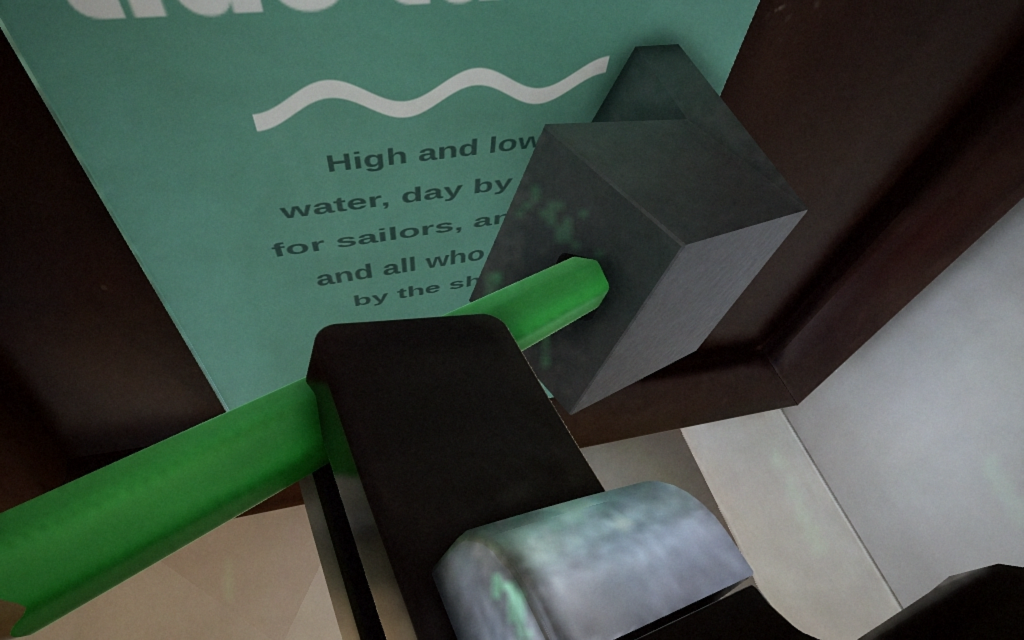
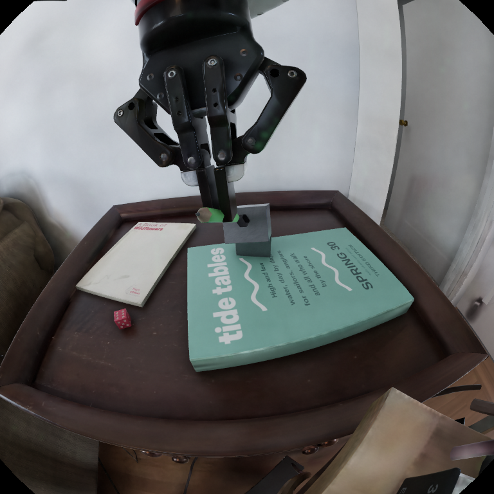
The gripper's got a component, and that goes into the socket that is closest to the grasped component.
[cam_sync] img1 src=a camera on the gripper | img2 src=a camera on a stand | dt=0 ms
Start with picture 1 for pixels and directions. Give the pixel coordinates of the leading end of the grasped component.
[585, 282]

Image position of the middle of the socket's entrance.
[575, 287]

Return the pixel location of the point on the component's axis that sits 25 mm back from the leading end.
[481, 335]

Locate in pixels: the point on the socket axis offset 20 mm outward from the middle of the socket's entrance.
[491, 312]

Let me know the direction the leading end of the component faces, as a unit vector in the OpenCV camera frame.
[0.62, -0.32, 0.71]

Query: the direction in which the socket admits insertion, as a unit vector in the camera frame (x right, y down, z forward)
[0.71, -0.23, 0.67]

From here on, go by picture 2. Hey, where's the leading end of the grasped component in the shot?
[234, 217]

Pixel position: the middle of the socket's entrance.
[242, 220]

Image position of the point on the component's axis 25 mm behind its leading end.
[227, 216]

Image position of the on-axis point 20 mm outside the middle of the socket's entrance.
[238, 223]

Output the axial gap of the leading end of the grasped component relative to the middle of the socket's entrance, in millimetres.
6

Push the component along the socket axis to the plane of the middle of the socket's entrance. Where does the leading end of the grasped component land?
[235, 217]

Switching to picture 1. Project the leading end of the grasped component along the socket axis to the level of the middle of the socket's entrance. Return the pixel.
[606, 275]

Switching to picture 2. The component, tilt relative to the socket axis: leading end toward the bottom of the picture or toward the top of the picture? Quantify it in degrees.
7° down

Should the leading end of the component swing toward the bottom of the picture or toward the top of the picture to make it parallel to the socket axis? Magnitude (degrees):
7° up

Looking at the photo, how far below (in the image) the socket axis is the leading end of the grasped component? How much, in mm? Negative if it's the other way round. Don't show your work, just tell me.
-3

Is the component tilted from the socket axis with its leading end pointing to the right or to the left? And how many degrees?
0°
